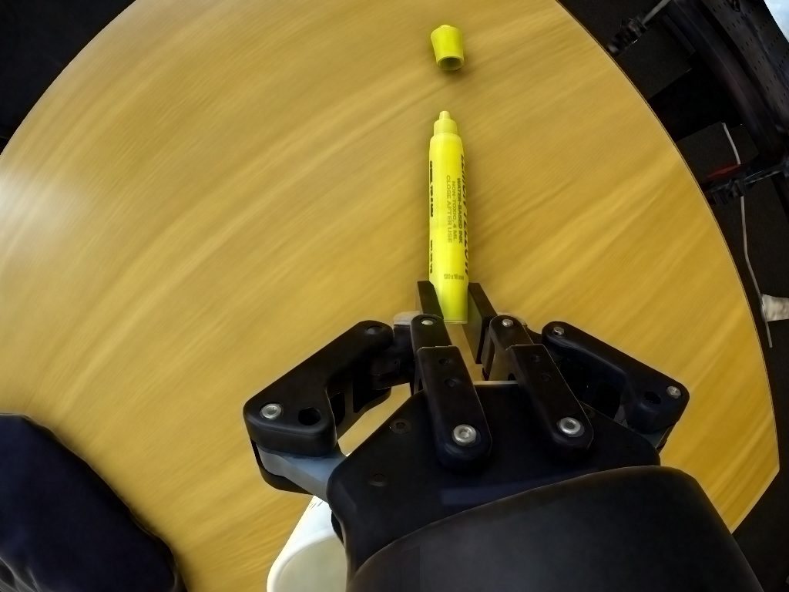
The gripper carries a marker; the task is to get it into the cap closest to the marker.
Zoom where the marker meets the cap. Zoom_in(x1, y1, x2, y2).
zoom_in(360, 10, 530, 180)
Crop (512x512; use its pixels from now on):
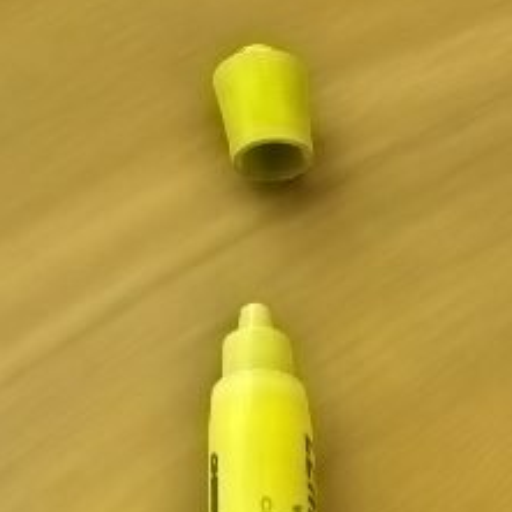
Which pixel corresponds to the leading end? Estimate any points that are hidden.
(254, 302)
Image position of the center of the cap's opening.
(273, 160)
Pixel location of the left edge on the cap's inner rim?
(239, 163)
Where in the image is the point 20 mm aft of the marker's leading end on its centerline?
(259, 396)
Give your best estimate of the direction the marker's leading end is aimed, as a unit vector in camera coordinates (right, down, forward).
[0.02, -1.00, 0.10]
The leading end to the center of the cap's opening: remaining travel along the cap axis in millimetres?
34.1 mm
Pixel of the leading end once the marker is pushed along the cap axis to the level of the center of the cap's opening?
(235, 152)
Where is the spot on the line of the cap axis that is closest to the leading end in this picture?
(294, 309)
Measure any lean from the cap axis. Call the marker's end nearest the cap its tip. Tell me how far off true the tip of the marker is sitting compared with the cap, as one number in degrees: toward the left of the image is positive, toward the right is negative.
-3°
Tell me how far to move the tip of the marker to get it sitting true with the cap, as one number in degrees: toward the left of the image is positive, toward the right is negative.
3°
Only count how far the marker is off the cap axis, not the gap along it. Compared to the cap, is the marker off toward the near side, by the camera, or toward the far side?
Toward the near side, 4.4 mm.
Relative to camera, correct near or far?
Far
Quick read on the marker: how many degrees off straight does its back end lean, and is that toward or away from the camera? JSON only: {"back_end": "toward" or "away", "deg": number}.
{"back_end": "toward", "deg": 8}
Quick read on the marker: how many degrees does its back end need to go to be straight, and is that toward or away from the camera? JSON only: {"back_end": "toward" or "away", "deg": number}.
{"back_end": "away", "deg": 8}
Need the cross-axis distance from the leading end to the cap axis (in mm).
8.2
